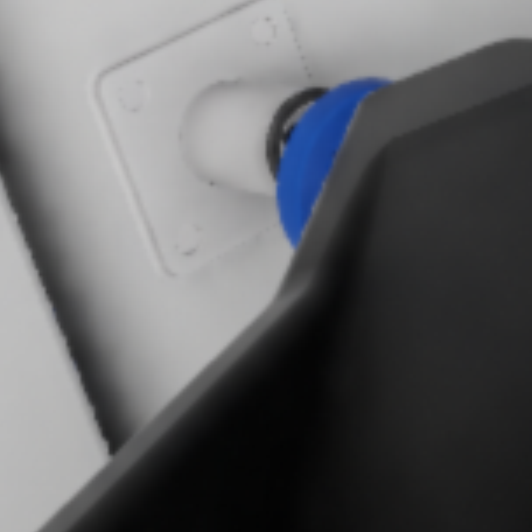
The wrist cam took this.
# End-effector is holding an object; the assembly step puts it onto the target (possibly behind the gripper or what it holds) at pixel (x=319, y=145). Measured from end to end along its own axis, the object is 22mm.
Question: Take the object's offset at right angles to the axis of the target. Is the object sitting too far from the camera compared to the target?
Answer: Yes

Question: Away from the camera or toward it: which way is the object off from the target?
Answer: away

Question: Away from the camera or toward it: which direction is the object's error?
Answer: Away from the camera.

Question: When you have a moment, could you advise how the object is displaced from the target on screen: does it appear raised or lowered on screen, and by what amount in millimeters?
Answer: Lowered, 1.8 mm

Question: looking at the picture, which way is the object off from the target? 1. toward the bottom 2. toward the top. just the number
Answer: 1

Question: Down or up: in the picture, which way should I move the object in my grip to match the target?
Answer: up

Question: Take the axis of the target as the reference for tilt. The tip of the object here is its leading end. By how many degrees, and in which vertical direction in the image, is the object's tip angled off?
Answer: 6° up

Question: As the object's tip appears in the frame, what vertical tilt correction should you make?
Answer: Tip tilted down

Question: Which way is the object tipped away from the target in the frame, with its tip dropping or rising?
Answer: rising
